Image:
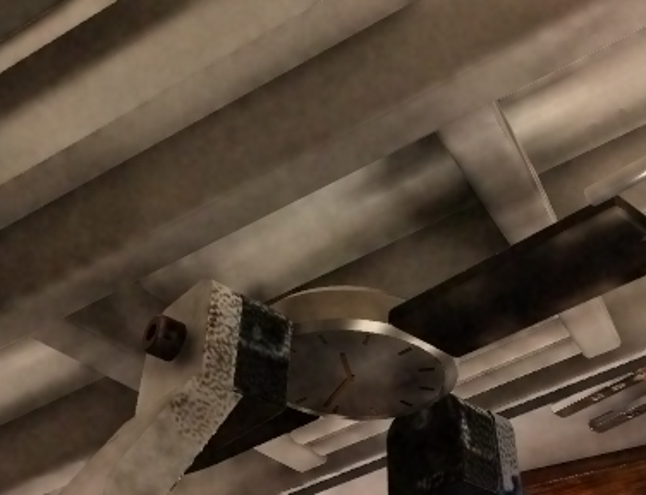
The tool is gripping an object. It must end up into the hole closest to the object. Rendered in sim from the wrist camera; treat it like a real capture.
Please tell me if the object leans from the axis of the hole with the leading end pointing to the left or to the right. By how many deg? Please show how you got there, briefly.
Leading end at [352, 336]
10 mm back along its center line: [349, 390]
If it were straight, that would be at [365, 389]
The difference has a component of 16.1 px to the left
At about 6.22 px/mm, that's 16.1 / 6.22 = 2.6 mm
Its rear end leans asin(2.6 / 10) = 15° that way, so its leading end points to the right
Answer: Right, 15°

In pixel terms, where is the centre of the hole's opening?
[305, 290]

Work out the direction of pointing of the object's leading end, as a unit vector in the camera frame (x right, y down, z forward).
[0.07, -0.81, 0.58]

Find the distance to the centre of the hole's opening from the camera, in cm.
14.8 cm

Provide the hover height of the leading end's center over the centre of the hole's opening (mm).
10.6 mm

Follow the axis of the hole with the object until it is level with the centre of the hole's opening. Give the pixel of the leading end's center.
[340, 284]

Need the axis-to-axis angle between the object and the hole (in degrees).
15°
